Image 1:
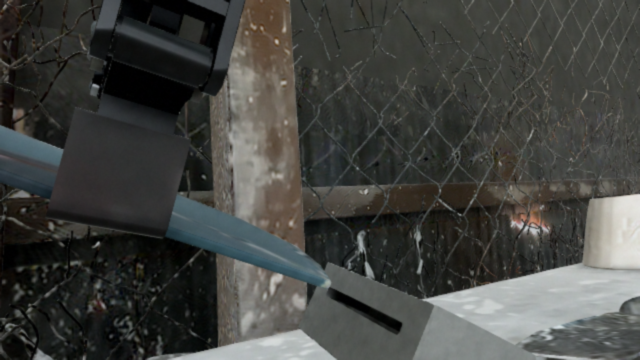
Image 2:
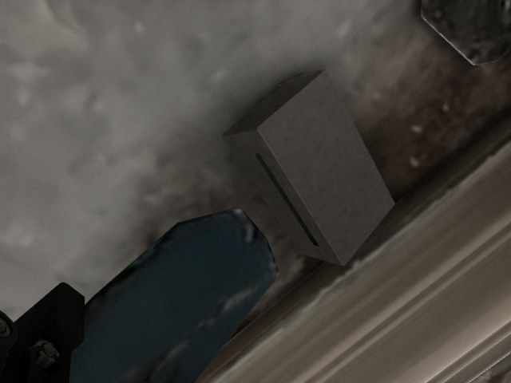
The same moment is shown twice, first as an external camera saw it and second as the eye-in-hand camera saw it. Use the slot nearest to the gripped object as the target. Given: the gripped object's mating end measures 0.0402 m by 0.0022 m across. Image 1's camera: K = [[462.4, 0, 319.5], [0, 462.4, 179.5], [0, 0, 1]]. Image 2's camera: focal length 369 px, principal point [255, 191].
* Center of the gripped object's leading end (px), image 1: [314, 263]
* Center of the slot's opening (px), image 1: [358, 307]
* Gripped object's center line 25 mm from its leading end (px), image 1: [231, 232]
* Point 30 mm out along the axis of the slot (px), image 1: [265, 264]
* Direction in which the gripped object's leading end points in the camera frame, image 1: [0.82, 0.39, 0.41]
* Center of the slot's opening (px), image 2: [288, 202]
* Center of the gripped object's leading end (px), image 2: [259, 228]
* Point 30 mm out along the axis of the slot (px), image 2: [226, 265]
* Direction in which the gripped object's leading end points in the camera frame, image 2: [0.69, -0.66, 0.30]
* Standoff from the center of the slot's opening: 16.2 mm
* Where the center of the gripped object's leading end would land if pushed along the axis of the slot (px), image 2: [293, 195]
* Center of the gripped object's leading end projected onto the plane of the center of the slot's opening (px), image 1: [360, 286]

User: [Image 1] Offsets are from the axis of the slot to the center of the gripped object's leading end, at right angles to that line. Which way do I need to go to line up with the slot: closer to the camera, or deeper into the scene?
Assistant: Closer to the camera.

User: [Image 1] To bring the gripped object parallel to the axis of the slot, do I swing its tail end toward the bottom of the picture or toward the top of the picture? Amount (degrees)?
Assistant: Up, 5°

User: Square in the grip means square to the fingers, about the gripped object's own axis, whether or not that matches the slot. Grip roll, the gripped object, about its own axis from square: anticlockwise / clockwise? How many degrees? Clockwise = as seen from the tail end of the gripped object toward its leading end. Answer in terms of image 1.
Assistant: Clockwise, 6°

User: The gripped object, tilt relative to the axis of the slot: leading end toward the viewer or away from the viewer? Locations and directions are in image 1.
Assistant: Away

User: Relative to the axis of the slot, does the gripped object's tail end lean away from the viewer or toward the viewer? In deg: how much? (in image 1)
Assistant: Toward, 3°

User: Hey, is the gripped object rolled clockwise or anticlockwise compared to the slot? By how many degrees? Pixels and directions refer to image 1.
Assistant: Clockwise, 10°

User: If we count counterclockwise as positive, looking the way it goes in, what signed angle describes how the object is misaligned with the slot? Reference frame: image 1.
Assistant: -10°
